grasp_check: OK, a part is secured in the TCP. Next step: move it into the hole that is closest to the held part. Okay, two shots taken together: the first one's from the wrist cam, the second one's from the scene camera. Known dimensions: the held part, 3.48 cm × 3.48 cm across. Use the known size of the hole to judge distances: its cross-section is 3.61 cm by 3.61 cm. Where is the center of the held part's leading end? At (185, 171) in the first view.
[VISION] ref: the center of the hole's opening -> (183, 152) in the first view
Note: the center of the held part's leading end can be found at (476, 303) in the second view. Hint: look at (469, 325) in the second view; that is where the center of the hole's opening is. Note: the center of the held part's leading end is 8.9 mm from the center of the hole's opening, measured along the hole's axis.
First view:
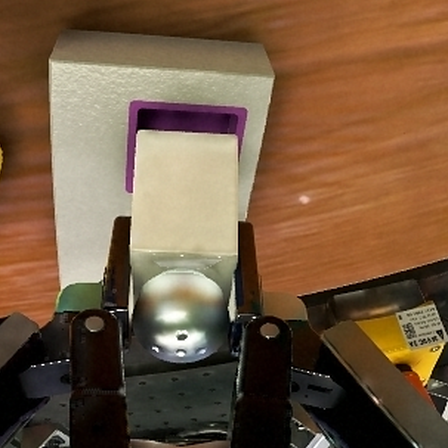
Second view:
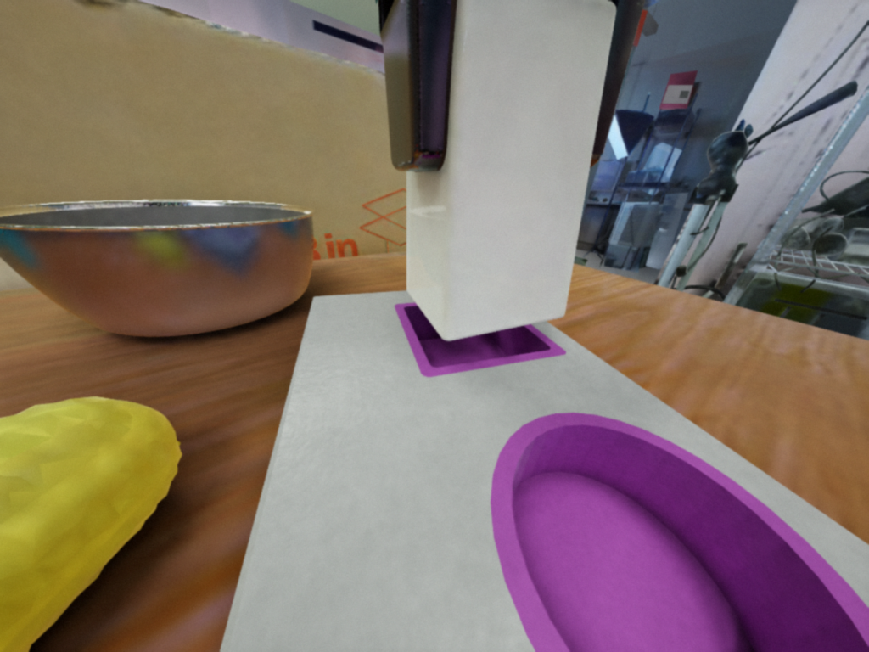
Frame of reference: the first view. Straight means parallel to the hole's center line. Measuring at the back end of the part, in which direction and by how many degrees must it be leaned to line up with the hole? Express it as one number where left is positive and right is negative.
-3°
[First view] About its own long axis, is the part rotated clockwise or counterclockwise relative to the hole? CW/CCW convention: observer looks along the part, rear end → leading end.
Counterclockwise
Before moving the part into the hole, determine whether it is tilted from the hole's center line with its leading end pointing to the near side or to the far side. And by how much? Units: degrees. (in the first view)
Far side, 2 degrees
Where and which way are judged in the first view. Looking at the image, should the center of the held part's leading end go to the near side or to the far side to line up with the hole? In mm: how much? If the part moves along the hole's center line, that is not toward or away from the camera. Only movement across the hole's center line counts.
Near side, 2.2 mm
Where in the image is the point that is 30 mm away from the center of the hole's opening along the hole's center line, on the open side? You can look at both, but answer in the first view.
(187, 205)
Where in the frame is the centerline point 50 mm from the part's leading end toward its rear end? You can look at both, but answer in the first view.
(182, 272)
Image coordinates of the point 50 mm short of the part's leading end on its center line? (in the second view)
(493, 77)
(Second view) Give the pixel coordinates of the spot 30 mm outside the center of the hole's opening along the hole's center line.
(482, 226)
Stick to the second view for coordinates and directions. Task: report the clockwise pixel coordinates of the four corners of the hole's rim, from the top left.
(403, 306), (491, 299), (553, 349), (431, 368)
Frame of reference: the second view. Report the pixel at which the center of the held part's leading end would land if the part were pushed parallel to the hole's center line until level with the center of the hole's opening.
(472, 328)
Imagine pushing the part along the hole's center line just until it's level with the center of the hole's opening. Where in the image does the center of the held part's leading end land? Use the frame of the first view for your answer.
(184, 157)
